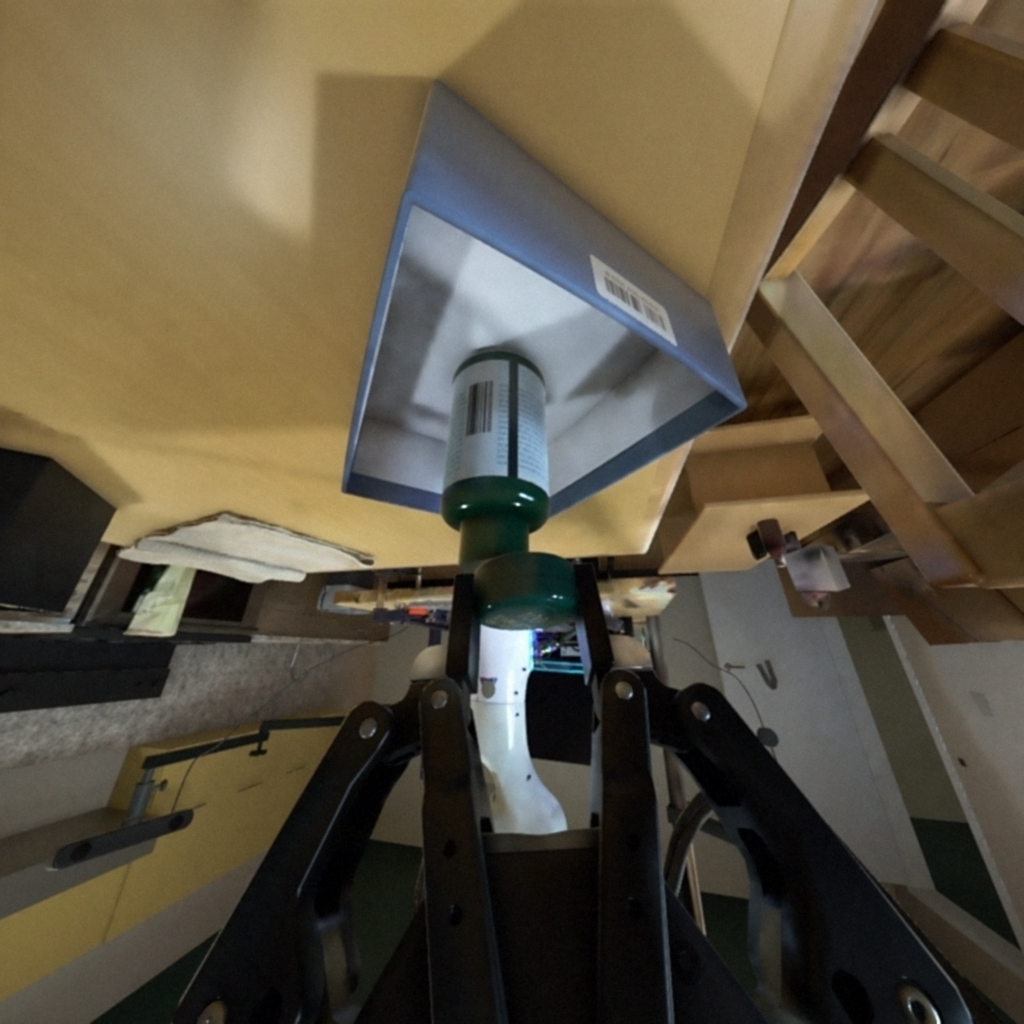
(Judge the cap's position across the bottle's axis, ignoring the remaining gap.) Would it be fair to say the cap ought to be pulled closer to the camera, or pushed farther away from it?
pushed
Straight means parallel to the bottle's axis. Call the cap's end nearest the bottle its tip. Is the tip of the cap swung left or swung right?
It's swung left.
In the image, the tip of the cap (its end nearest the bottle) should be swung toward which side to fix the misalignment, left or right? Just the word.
right
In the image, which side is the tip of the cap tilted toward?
Left
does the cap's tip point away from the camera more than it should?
yes
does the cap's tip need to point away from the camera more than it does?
no
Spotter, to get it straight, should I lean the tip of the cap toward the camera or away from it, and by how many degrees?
Toward the camera, 10.4°
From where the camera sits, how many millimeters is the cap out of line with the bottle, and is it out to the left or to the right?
12.5 mm, to the right
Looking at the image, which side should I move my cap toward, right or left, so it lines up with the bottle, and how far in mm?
Left, 12.5 mm
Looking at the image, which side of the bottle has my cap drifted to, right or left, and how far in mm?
Right, 12.5 mm
